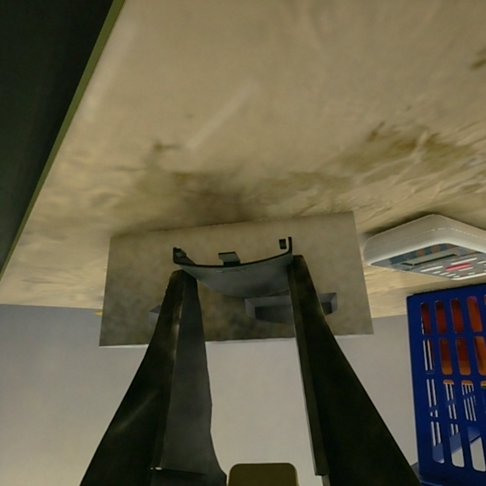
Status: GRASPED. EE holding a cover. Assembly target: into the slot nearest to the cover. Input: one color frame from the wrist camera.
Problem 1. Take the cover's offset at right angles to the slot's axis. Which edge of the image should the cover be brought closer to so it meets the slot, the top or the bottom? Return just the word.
bottom

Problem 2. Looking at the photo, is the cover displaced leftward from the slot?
Yes
